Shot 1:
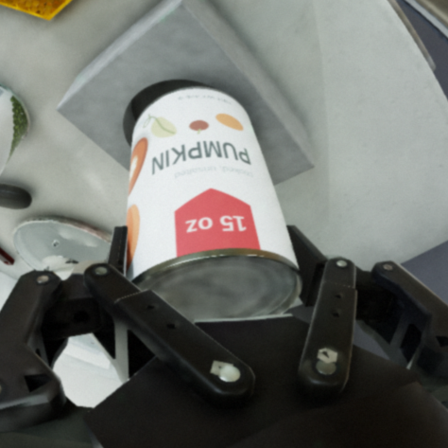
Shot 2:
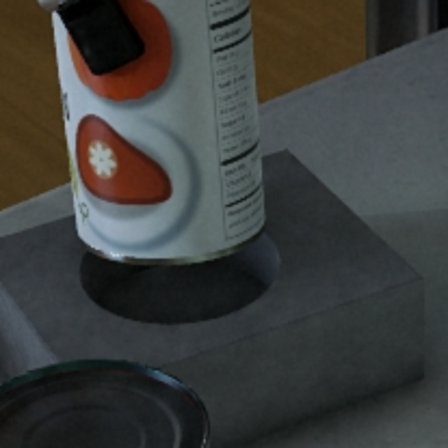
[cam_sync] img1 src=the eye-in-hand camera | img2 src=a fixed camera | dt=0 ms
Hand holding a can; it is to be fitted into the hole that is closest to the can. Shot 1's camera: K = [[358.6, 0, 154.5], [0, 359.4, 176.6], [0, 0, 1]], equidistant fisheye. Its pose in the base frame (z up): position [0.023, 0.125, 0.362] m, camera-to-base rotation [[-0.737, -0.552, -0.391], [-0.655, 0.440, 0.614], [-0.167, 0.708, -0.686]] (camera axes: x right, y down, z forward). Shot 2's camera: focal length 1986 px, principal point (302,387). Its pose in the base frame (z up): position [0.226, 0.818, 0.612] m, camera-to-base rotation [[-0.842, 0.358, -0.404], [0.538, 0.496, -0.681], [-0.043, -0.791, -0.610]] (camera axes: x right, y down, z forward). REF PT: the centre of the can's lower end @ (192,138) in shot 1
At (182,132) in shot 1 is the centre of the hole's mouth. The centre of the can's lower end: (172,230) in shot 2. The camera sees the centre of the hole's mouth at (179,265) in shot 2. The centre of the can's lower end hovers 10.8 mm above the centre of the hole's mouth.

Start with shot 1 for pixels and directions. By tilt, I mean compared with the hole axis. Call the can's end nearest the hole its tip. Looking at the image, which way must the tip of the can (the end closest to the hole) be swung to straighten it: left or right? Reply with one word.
right

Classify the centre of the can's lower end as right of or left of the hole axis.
right

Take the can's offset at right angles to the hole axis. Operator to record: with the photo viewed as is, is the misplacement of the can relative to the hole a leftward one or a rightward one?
Rightward

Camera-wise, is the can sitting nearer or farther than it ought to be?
nearer

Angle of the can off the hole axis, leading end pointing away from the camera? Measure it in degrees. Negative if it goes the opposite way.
+4

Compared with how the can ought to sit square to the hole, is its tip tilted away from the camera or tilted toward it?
Away from the camera

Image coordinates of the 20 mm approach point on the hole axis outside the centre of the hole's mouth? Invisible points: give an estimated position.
(178,152)

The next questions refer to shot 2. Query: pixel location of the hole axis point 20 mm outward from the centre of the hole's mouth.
(175,222)

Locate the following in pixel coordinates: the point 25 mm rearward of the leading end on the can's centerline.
(166,170)

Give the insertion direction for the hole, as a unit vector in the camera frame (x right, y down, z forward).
[0.04, 0.79, 0.61]

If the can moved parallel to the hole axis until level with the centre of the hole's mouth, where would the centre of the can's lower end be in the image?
(174,253)

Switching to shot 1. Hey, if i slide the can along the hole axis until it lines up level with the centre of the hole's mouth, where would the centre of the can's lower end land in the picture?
(193,127)

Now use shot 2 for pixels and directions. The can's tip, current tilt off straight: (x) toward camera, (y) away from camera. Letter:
x

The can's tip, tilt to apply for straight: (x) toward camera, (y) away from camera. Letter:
y
